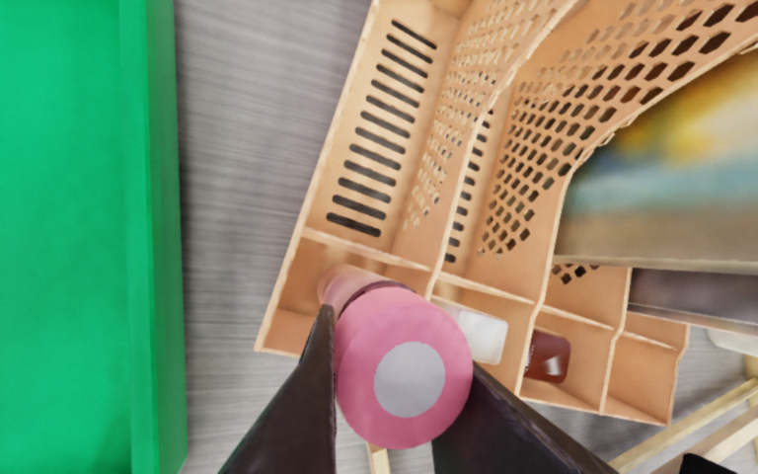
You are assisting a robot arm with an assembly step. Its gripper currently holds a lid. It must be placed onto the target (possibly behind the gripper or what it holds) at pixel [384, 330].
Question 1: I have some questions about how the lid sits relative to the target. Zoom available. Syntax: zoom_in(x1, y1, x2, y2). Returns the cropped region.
zoom_in(280, 180, 510, 410)
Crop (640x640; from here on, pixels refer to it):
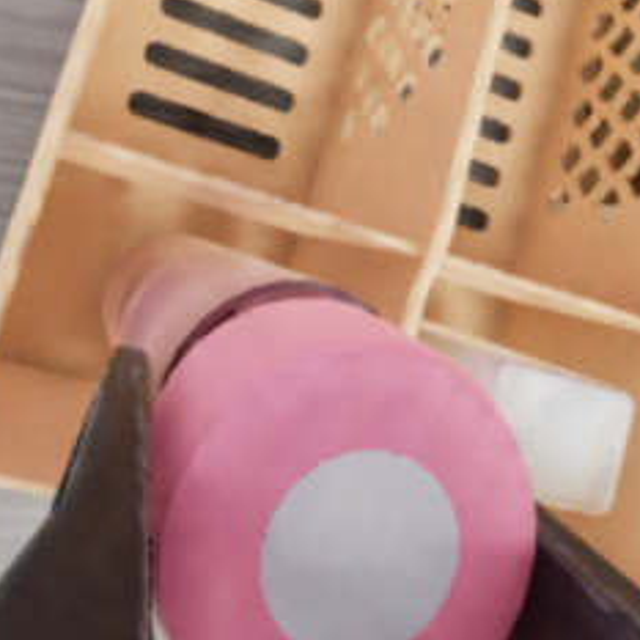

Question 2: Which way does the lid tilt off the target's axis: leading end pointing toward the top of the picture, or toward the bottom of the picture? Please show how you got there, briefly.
Leading end at (301, 458)
20 mm back along its center line: (347, 531)
If it were straight, that would be at (360, 523)
The difference has a component of 6.2 px toward the bottom of the picture
At about 9.15 px/mm, that's 6.2 / 9.15 = 0.7 mm
Its tail end leans asin(0.7 / 20) = 2° that way, so its leading end points toward the top of the picture
Final answer: Up

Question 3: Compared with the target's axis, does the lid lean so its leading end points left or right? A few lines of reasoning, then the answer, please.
Leading end at (301, 458)
20 mm back along its center line: (347, 531)
If it were straight, that would be at (360, 523)
The difference has a component of 13.1 px left
At about 8.39 px/mm, that's 13.1 / 8.39 = 1.6 mm
Its tail end leans asin(1.6 / 20) = 5° that way, so its leading end points right
Final answer: Right

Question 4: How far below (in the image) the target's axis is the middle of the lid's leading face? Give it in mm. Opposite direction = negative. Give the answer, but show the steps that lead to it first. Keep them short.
Leading end at (301, 458), target at (291, 419)
Gap along the axis ≈ 7.8 mm
Pushed straight on, it lands at (284, 439)
Its miss has a component of 19.8 px toward the bottom of the picture
Scale that way ≈ 6.8 px/mm
Offset = 19.8 / 6.8 = 2.9 mm
Final answer: +2.9

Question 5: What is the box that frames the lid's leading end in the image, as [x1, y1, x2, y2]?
[139, 299, 448, 620]

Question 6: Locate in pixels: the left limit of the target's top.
(150, 433)

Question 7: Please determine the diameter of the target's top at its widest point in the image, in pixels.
289

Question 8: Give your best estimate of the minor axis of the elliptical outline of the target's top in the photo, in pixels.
255

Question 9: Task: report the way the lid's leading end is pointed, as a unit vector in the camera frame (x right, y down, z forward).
[-0.22, 0.00, 0.98]

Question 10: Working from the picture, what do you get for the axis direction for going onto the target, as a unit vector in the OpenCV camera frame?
[-0.29, 0.04, 0.96]
